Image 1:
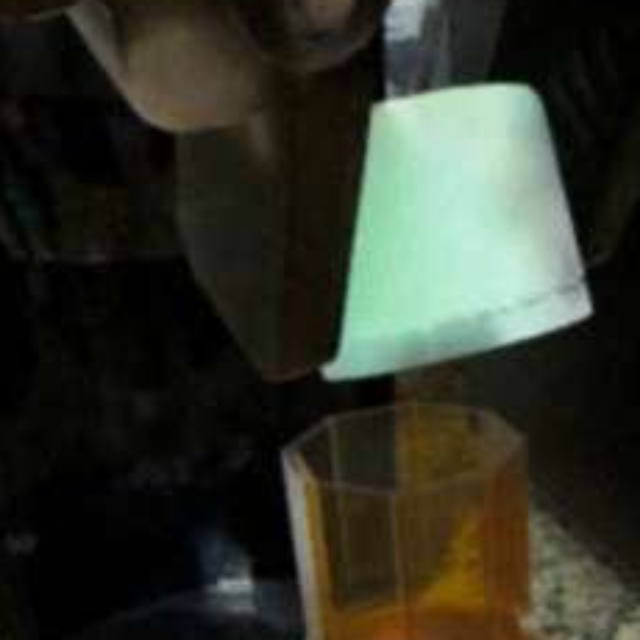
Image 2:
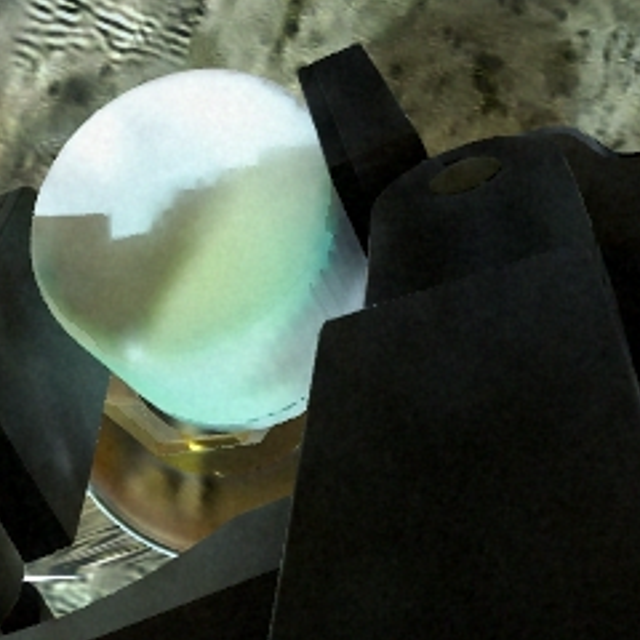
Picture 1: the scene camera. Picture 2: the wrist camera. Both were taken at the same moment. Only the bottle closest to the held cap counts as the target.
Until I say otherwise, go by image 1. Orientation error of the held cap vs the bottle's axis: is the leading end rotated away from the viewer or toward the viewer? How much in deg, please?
11.9° toward

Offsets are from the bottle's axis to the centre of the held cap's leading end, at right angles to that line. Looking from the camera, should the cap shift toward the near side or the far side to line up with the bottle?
Near side

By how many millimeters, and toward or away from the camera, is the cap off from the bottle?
6.2 mm away from the camera.

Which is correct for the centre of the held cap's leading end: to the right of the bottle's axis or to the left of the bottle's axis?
right

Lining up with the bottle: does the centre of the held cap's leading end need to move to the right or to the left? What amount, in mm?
6.9 mm left

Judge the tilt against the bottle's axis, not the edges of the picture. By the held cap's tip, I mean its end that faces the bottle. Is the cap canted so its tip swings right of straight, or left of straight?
Right
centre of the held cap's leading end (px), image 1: (459, 343)
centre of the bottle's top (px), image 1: (404, 443)
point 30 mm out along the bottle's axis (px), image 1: (380, 160)
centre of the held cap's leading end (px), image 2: (245, 292)
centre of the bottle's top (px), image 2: (188, 342)
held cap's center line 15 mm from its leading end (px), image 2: (210, 239)
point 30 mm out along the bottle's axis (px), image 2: (137, 316)
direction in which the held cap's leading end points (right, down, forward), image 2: [0.22, 0.48, 0.85]
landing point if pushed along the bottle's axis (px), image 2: (253, 302)
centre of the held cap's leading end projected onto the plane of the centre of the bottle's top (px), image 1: (463, 419)

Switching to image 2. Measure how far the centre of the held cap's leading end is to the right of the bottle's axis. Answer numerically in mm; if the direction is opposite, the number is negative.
7.9

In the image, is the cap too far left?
No
